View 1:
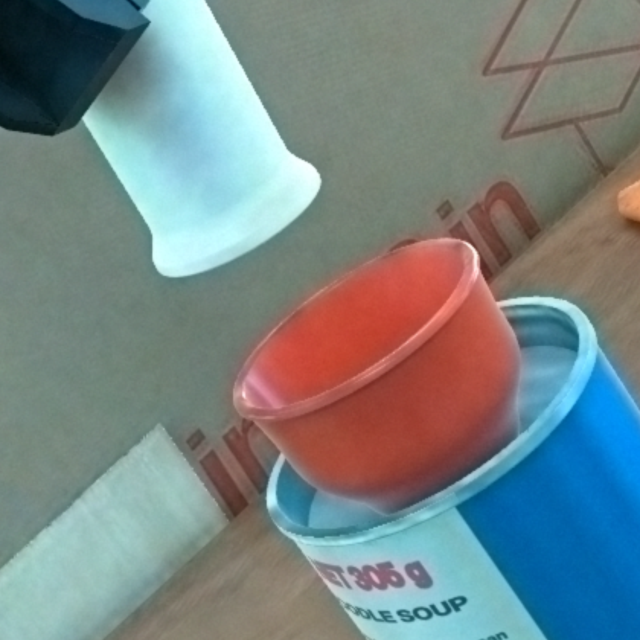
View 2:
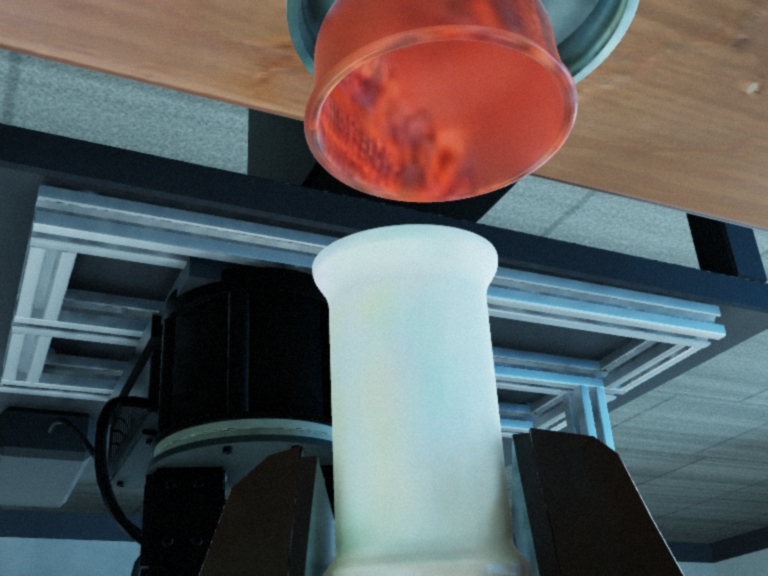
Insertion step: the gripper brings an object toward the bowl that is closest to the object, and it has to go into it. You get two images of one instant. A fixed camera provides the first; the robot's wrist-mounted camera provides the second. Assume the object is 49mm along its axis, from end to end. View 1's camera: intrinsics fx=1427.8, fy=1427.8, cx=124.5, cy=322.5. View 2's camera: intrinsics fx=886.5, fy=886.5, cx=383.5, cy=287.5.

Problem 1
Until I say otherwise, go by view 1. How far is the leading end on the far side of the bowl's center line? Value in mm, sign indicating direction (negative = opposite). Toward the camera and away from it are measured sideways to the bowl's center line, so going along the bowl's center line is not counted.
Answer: -6
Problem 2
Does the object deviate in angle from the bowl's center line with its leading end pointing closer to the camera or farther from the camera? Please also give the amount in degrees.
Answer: farther, 4.2 deg
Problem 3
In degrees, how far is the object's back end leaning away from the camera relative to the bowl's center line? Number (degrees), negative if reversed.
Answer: -4.2
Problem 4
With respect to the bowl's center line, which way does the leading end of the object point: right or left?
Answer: left
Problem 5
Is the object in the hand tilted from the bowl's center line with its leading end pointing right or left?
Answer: left
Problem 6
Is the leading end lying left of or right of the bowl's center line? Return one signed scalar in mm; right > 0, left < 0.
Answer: -6
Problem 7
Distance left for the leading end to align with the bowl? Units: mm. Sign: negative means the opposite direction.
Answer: -6
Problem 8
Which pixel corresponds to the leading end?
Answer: [238, 223]
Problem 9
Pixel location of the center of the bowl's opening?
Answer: [348, 322]
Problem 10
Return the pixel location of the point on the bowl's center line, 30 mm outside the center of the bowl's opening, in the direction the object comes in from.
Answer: [248, 177]
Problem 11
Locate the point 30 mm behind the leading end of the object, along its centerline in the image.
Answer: [142, 60]
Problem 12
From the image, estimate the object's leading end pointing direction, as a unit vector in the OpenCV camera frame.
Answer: [0.51, 0.80, 0.33]
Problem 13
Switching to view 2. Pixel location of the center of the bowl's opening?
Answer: [440, 129]
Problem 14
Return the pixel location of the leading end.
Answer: [404, 263]
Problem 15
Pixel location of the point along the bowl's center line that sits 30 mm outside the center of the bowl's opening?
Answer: [457, 282]
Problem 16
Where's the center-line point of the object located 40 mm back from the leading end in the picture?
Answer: [422, 521]
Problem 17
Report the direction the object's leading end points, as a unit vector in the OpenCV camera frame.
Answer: [-0.05, -0.93, 0.37]
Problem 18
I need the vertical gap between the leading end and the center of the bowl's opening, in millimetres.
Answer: 26 mm
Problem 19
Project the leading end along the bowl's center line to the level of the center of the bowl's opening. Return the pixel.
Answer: [394, 131]
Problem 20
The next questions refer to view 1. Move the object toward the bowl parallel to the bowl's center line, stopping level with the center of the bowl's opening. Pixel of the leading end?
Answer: [327, 351]
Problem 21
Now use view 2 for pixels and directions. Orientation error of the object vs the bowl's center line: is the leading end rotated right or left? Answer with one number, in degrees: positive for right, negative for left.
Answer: 0.6
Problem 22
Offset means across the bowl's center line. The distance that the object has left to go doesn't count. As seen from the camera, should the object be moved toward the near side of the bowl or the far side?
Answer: far
